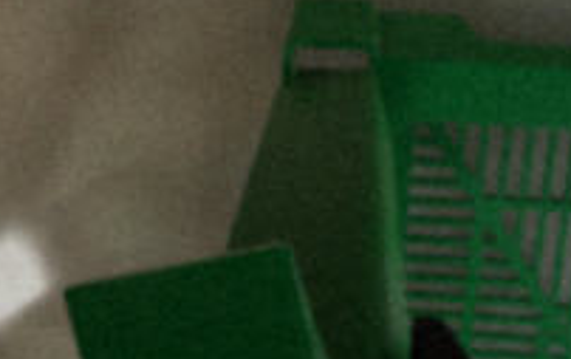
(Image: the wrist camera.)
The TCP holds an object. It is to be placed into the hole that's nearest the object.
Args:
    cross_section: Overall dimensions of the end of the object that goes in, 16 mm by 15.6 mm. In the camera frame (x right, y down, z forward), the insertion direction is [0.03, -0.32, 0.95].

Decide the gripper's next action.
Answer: Swing the object's rear end 11 degrees away from the viewer, pivoting on its leading end. Twist it 16 degrees clockwise, as seen from its rear end. Shift the object 2.2 mm to the left and 4.4 mm toward the viewer. Then push it straight in.
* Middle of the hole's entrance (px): (328, 85)
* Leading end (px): (337, 110)
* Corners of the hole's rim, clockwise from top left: (290, 46), (371, 51), (366, 124), (287, 119)
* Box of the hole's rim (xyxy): [287, 46, 371, 124]
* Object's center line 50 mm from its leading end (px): (330, 197)
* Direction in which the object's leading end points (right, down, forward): [0.02, -0.13, 0.99]
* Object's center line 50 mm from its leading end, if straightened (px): (327, 252)
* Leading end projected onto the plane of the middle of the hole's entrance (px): (338, 106)
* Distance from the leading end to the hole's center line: 4.9 mm
